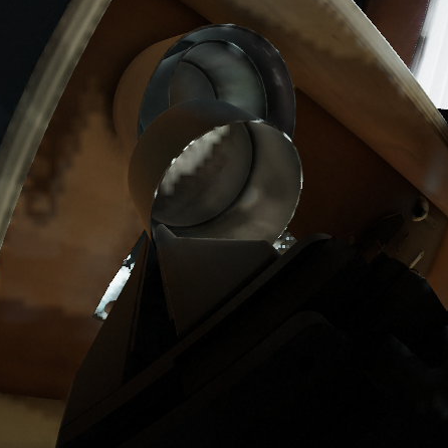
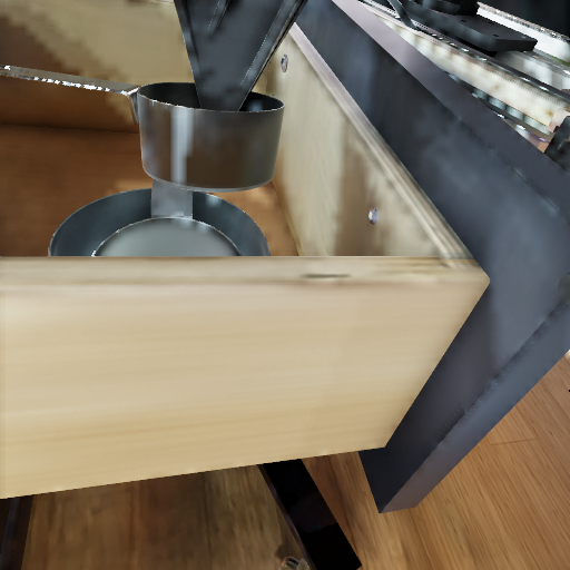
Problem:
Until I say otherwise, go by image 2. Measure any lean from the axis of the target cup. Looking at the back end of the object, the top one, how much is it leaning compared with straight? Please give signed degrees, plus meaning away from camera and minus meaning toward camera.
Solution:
+12°

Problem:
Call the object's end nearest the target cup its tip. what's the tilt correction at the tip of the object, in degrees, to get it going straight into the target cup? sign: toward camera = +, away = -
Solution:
-12°

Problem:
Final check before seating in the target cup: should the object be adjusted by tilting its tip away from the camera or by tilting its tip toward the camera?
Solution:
It should be adjusted by tilting its tip 12° away from the camera.

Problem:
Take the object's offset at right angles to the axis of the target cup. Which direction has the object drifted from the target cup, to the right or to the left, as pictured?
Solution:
It has drifted to the right.

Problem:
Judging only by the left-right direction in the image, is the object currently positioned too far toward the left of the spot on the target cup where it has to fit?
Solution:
No

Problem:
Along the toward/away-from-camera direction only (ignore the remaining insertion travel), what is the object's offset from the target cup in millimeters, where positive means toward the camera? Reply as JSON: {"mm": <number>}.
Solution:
{"mm": -26}
